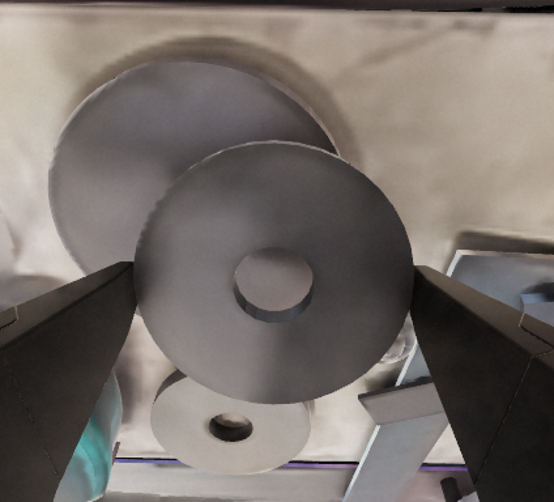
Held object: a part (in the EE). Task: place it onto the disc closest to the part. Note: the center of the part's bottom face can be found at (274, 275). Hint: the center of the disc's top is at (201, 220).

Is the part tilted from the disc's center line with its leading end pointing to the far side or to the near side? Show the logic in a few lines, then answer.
Leading end at (274, 275)
10 mm back along its center line: (273, 289)
If it were straight, that would be at (273, 297)
The difference has a component of 7.2 px to the near side
At about 3.09 px/mm, that's 7.2 / 3.09 = 2.3 mm
Its tail end leans asin(2.3 / 10) = 13° that way, so its leading end points to the far side
Answer: Far side
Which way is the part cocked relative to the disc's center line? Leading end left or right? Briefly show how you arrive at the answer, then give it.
Leading end at (274, 275)
10 mm back along its center line: (273, 289)
If it were straight, that would be at (273, 297)
The difference has a component of 1.7 px left
At about 3.81 px/mm, that's 1.7 / 3.81 = 0.4 mm
Its tail end leans asin(0.4 / 10) = 2° that way, so its leading end points right
Answer: Right
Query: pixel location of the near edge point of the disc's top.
(223, 65)
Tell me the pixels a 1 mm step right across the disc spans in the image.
3.0
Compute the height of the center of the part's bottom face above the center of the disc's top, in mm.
29.6 mm
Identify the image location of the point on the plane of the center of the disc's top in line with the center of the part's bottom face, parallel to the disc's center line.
(276, 224)
